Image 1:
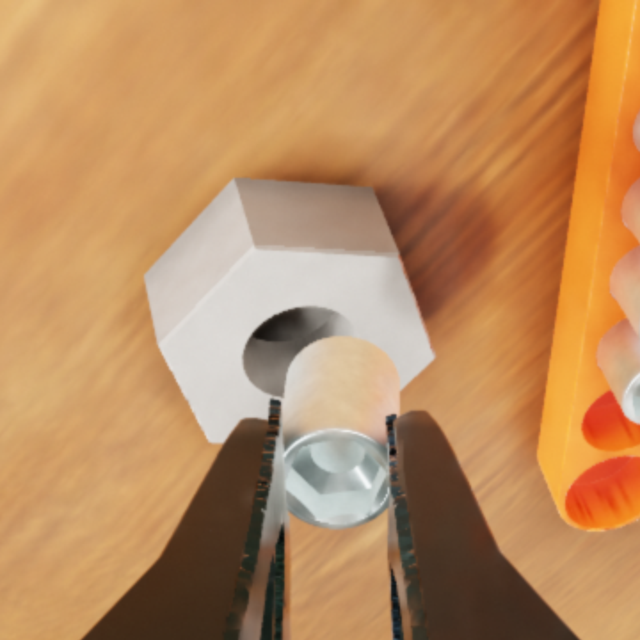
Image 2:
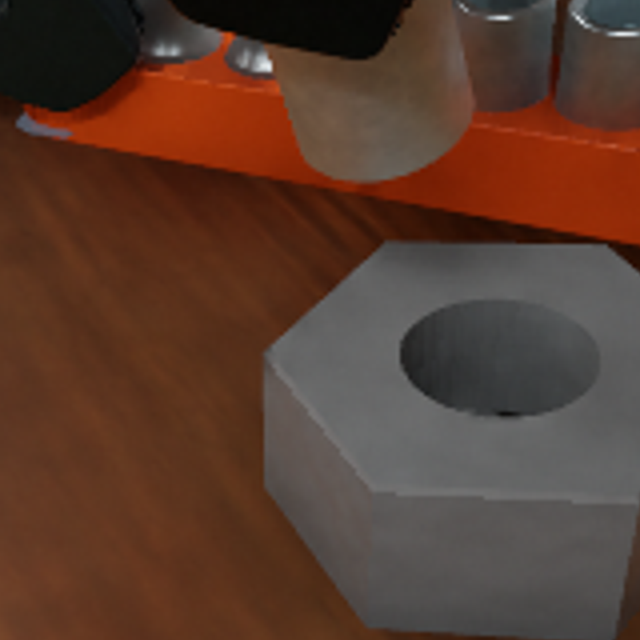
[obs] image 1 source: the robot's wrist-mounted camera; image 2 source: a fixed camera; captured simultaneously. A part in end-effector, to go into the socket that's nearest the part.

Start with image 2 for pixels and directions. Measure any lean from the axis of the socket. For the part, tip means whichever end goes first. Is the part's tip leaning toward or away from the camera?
It's leaning away from the camera.
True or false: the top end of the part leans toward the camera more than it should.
True
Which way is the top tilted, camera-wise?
Toward the camera.
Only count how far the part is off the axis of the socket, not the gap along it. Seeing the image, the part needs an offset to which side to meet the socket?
The right
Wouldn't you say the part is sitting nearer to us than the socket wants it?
No
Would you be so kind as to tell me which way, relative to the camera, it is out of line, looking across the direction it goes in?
Away from the camera
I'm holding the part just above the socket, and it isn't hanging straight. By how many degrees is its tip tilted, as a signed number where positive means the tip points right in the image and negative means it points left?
12.5°
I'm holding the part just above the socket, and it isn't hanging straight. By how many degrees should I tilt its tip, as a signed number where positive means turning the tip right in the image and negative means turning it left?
-12.5°
